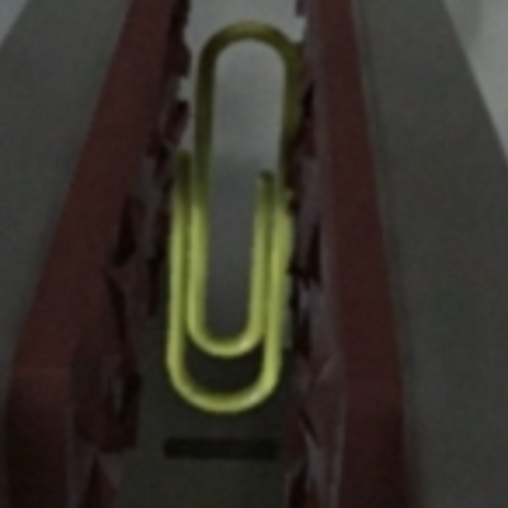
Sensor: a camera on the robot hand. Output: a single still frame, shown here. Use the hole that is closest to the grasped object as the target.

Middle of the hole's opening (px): (222, 448)
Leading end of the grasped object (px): (221, 409)
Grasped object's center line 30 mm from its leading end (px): (241, 61)
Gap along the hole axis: 2.1 mm
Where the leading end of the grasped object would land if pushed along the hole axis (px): (220, 429)
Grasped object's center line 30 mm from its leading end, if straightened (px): (242, 76)
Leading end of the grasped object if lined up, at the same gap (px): (223, 428)
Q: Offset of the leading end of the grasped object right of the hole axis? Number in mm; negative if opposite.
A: -0.3
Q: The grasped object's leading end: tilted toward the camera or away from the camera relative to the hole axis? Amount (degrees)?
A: Toward, 4°
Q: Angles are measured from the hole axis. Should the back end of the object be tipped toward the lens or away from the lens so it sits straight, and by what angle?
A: Toward the lens, 4°
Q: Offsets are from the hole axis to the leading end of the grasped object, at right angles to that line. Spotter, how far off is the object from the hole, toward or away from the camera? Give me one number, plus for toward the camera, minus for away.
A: -1.8 mm
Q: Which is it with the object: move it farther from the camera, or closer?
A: Move it closer to the camera, 1.8 mm.
